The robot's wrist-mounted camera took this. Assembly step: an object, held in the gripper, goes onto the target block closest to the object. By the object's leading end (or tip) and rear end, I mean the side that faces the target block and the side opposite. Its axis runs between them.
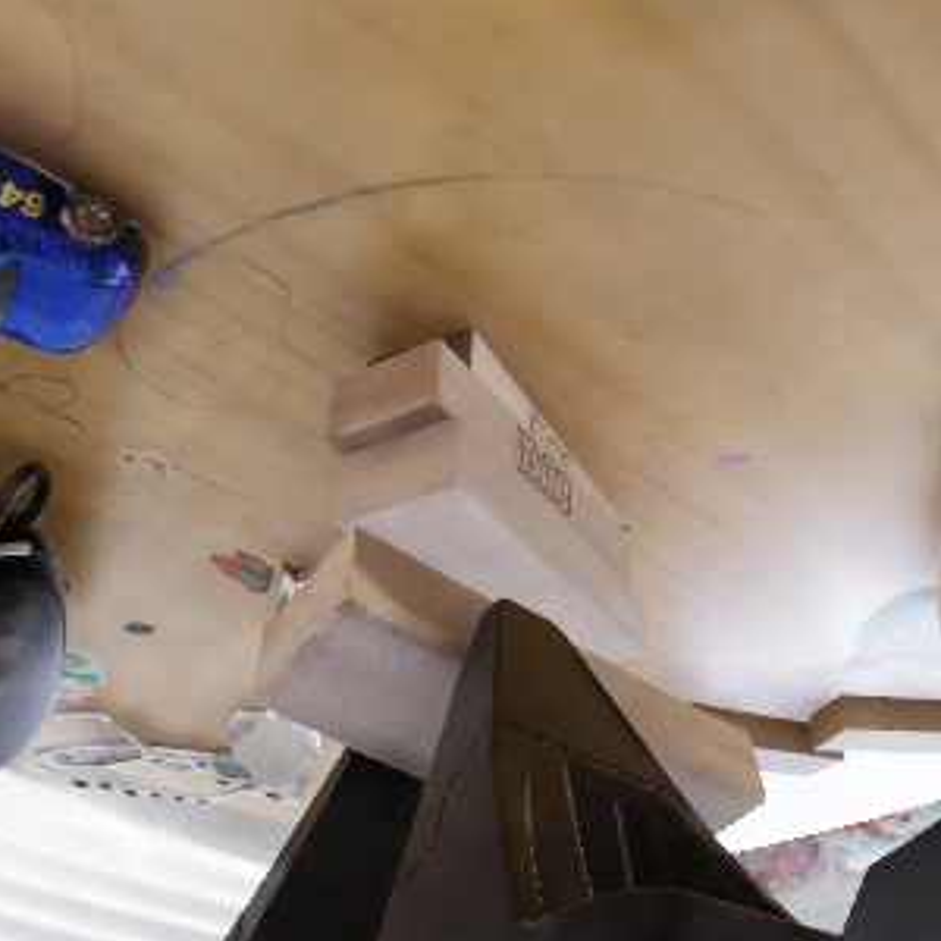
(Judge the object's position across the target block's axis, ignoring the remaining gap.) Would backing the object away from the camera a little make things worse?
No

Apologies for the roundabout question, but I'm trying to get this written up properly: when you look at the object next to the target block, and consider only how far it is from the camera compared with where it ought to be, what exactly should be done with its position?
Move it farther from the camera

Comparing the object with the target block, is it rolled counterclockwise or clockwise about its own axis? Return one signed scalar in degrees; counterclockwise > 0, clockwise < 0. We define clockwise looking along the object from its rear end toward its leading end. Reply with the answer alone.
+20

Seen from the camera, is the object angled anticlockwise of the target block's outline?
Yes

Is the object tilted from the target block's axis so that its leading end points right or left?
left

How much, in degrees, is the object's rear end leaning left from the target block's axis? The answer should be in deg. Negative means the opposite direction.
-4

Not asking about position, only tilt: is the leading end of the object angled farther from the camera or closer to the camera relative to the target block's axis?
farther

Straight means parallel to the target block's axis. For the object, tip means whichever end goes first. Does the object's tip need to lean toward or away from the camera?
It needs to lean toward the camera.

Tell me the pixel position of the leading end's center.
(524, 689)

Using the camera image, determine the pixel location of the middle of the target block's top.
(508, 599)

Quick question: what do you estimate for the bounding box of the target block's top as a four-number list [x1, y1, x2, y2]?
[329, 484, 650, 678]

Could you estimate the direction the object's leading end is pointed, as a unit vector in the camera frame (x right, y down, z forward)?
[-0.04, -0.54, 0.84]

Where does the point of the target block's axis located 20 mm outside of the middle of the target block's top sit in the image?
(505, 696)

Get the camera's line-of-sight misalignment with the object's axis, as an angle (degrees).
48°

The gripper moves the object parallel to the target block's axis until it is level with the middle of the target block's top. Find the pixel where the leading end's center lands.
(527, 516)

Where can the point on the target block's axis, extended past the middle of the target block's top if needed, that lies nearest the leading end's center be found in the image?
(503, 751)
